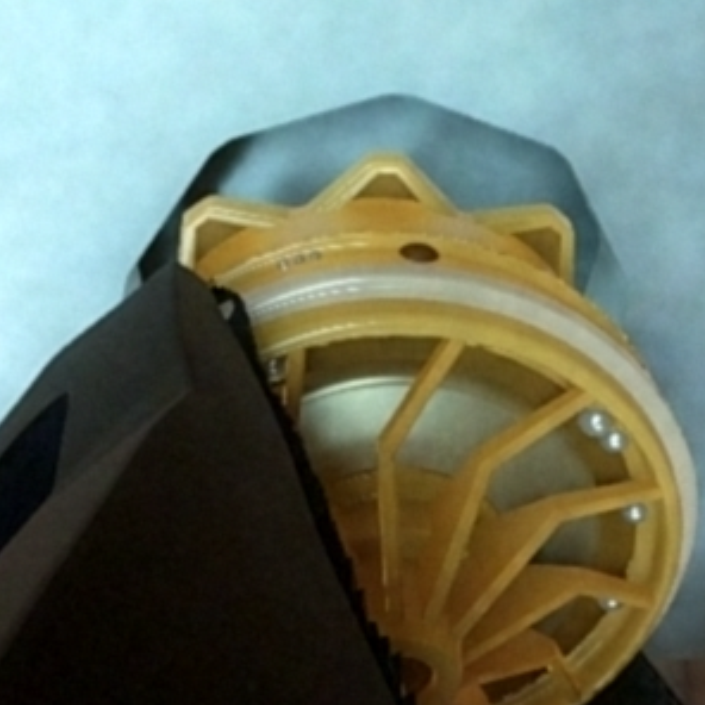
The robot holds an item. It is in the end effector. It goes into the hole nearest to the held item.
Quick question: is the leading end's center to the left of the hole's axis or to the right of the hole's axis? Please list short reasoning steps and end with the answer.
Leading end at [366, 385], hole at [380, 331]
Gap along the axis ≈ 7.9 mm
Pushed straight in, it lands at [360, 342]
Its miss has a component of 21.7 px to the left
Scale that way ≈ 9.85 px/mm
Offset = 21.7 / 9.85 = 2.2 mm
Answer: Left
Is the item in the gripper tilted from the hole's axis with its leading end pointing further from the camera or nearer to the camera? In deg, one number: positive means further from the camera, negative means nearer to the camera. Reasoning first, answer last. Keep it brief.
Leading end at [366, 385]
30 mm back along its center line: [390, 620]
If it were straight, that would be at [400, 606]
The difference has a component of 11.4 px further from the camera
At about 10.33 px/mm, that's 11.4 / 10.33 = 1.1 mm
Its back end leans asin(1.1 / 30) = 2° that way, so its leading end points nearer to the camera
Answer: -2
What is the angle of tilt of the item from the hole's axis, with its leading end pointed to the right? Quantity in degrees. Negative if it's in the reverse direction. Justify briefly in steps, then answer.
Leading end at [366, 385]
30 mm back along its center line: [390, 620]
If it were straight, that would be at [400, 606]
The difference has a component of 12.1 px to the left
At about 13.34 px/mm, that's 12.1 / 13.34 = 0.9 mm
Its back end leans asin(0.9 / 30) = 2° that way, so its leading end points to the right
Answer: +2
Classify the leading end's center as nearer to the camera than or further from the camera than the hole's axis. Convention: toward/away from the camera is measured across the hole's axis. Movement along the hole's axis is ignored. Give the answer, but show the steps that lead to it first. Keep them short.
Leading end at [366, 385], hole at [380, 331]
Gap along the axis ≈ 7.9 mm
Pushed straight in, it lands at [360, 342]
Its miss has a component of 7.6 px further from the camera
Scale that way ≈ 8.48 px/mm
Offset = 7.6 / 8.48 = 0.9 mm
Answer: Further
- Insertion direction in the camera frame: [-0.12, -0.39, 0.92]
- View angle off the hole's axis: 31 degrees
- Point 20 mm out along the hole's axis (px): [401, 448]
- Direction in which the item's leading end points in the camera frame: [-0.09, -0.42, 0.90]
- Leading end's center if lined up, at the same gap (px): [388, 373]
